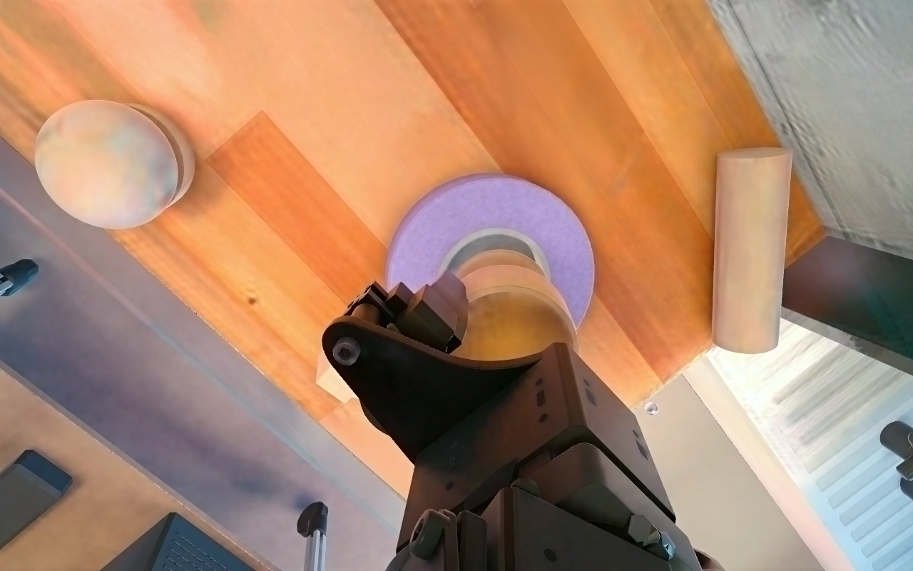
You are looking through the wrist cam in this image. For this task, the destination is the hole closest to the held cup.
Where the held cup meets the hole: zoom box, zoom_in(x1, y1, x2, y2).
zoom_in(380, 200, 570, 390)
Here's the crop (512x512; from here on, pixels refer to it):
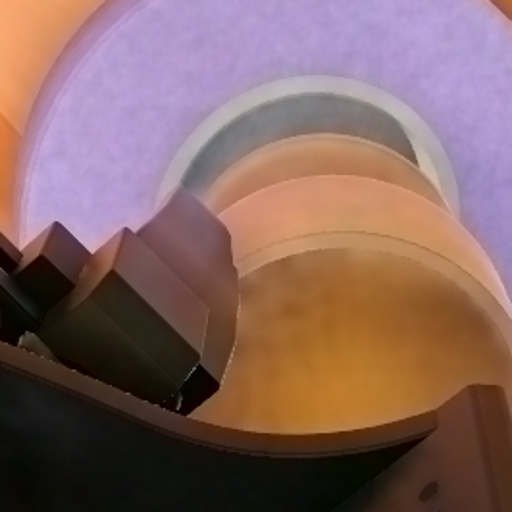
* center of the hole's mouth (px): (307, 230)

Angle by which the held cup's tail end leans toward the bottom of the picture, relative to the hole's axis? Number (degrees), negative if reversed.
-1

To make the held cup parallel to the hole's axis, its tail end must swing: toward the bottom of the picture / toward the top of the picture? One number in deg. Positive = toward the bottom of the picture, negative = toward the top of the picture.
+1

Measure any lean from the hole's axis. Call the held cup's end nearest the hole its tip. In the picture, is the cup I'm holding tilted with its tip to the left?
No

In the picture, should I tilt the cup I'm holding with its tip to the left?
Yes

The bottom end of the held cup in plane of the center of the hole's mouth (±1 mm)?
no
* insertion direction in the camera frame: [-0.17, -0.31, 0.94]
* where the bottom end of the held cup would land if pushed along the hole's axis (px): (306, 247)
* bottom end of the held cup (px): (322, 270)
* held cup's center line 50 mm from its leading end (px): (338, 400)

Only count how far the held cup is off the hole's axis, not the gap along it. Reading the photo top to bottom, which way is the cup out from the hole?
Toward the bottom

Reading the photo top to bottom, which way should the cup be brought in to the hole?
Toward the top
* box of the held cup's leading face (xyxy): [181, 132, 463, 400]
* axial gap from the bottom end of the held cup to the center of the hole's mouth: 11 mm
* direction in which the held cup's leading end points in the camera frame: [0.03, -0.29, 0.96]
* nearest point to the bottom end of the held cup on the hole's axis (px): (324, 252)

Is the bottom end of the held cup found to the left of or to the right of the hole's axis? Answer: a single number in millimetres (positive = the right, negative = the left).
0

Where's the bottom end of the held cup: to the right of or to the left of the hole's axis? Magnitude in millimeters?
0 mm
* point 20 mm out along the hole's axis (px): (339, 272)
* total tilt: 12 degrees
